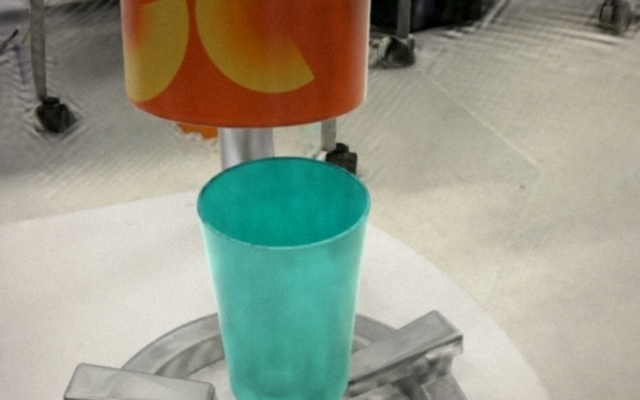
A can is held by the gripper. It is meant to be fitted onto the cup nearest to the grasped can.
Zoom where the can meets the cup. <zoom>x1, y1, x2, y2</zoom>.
<zoom>50, 0, 440, 390</zoom>
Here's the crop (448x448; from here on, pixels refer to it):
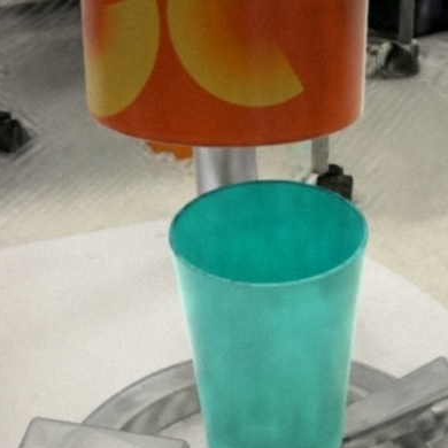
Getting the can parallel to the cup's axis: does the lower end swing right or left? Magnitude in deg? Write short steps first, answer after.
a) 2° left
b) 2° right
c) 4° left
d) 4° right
Lower end at (227, 109)
20 mm back along its center line: (226, 25)
If it were straight, that would be at (223, 29)
The difference has a component of 3.0 px right
At about 4.37 px/mm, that's 3.0 / 4.37 = 0.7 mm
Its rear end leans asin(0.7 / 20) = 2° that way, so its lower end points left
So: b
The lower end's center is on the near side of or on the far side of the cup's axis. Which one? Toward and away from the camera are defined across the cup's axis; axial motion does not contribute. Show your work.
Lower end at (227, 109), cup at (268, 228)
Gap along the axis ≈ 26.6 mm
Pushed straight on, it lands at (231, 205)
Its miss has a component of 24.1 px to the far side
Scale that way ≈ 2.1 px/mm
Offset = 24.1 / 2.1 = 11.5 mm
So: Far side
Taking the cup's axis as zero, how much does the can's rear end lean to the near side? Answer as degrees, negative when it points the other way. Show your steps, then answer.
If it were straight, the can would be seen about 65° from end-on
It's seen about 75° from end-on
Its rear end leans 75 - 65 = 10° to the far side, so its lower end points to the near side
So: -10
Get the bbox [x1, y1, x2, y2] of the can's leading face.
[87, 78, 363, 149]
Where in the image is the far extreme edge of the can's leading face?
(227, 78)
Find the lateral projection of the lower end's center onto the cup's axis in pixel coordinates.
(266, 129)
